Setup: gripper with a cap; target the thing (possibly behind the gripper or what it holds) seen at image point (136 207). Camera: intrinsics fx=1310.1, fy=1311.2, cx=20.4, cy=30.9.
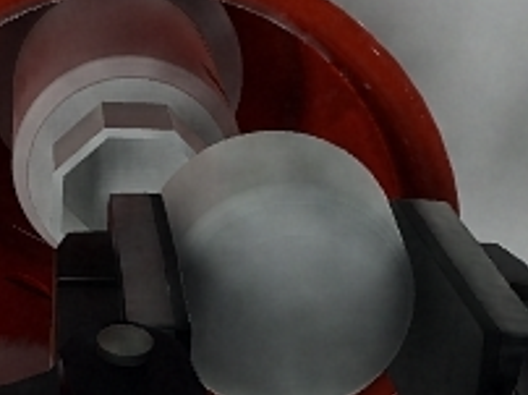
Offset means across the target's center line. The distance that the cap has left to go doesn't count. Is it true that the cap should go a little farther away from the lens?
Yes
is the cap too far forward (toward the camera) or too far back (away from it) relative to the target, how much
too far forward, 2 mm
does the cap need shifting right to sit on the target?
no
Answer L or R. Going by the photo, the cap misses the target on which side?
R
